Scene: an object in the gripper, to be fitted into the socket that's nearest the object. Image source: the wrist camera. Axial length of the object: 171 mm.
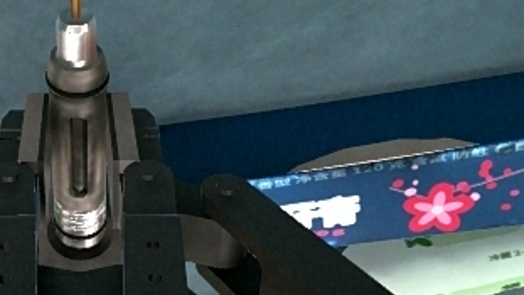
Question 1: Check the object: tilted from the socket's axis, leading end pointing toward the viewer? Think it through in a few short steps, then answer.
If it were straight, the object would be seen about 36° from end-on
It's seen about 39° from end-on
Its rear end leans 39 - 36 = 3° away from the viewer, so its leading end points toward the viewer
Answer: Yes
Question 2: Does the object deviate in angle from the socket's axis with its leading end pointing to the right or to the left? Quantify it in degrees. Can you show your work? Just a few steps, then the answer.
Leading end at (80, 230)
50 mm back along its center line: (78, 124)
If it were straight, that would be at (78, 131)
The difference has a component of 0.4 px to the right
At about 3.28 px/mm, that's 0.4 / 3.28 = 0.1 mm
Its rear end leans asin(0.1 / 50) = 0° that way
Answer: 0°
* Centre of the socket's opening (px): (80, 230)
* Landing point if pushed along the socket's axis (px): (80, 232)
